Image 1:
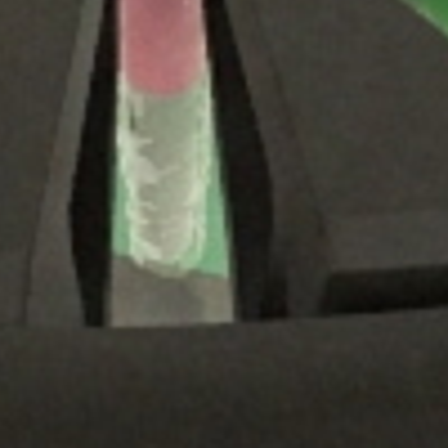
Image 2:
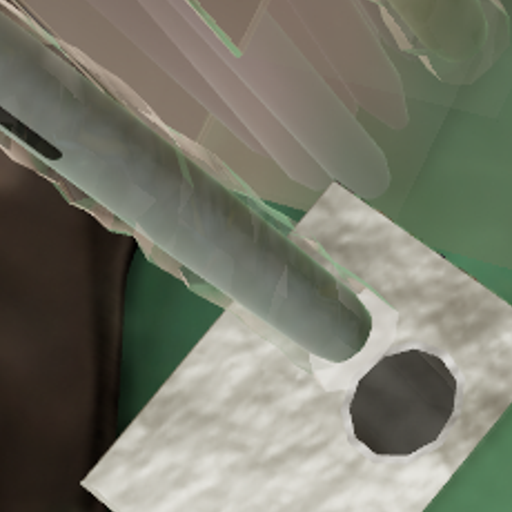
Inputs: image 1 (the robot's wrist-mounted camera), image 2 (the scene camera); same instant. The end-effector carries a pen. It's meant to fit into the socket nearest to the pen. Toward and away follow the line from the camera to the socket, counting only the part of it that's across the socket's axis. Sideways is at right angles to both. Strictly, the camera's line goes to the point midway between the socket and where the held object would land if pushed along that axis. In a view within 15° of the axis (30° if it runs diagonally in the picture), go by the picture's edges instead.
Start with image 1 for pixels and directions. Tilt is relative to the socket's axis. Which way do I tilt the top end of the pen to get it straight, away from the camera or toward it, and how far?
Away from the camera, 17 degrees
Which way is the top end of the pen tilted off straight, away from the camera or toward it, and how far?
Toward the camera, 17 degrees
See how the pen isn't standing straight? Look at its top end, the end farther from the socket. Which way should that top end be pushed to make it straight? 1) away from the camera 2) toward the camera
1
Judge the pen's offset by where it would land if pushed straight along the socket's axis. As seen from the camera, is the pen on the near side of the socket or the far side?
far
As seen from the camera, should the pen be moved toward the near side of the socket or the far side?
near
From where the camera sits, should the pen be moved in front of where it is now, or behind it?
in front
